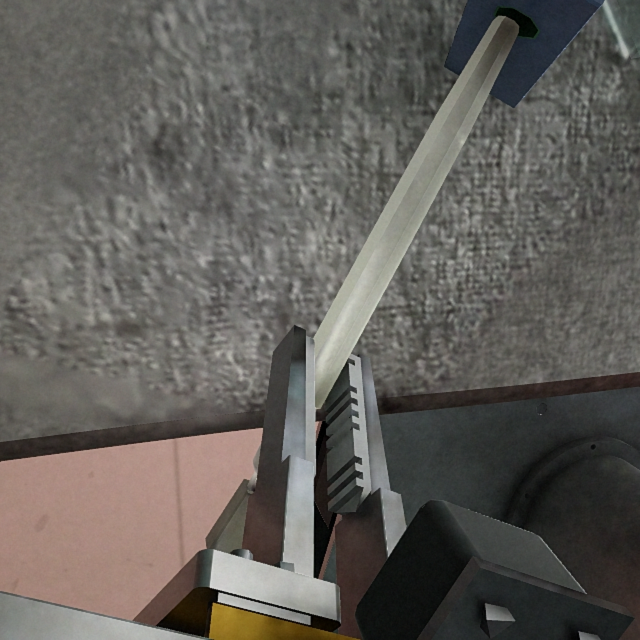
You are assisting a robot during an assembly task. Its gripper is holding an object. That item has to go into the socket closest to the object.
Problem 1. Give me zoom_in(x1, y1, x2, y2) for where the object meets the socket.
zoom_in(420, 0, 560, 140)
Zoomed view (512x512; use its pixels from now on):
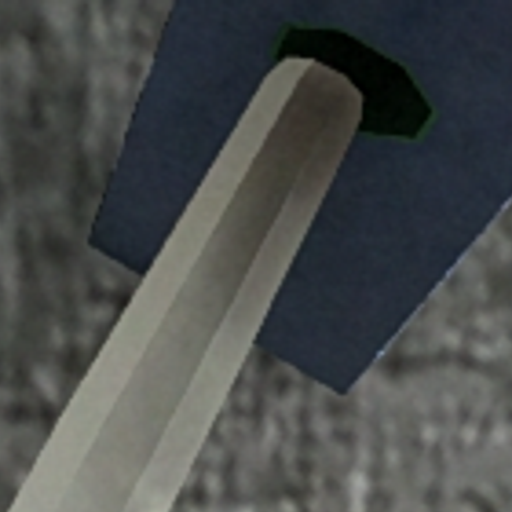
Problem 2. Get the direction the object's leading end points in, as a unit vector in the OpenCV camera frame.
[0.46, -0.87, -0.18]
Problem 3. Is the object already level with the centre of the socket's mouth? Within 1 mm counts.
Yes
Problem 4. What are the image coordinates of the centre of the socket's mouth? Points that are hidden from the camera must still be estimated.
(352, 83)
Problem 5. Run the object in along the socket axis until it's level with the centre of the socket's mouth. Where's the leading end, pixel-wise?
(329, 71)
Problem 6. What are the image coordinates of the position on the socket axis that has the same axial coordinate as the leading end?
(346, 93)
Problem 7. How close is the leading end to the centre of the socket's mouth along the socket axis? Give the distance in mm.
0.8 mm
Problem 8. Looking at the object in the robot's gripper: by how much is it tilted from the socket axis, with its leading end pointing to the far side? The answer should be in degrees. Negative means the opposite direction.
-5
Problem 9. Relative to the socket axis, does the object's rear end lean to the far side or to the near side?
Far side
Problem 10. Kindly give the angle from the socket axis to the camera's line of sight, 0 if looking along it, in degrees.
66°
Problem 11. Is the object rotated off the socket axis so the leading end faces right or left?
Left
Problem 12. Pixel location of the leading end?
(322, 81)
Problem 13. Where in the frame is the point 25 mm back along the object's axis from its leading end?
(135, 426)
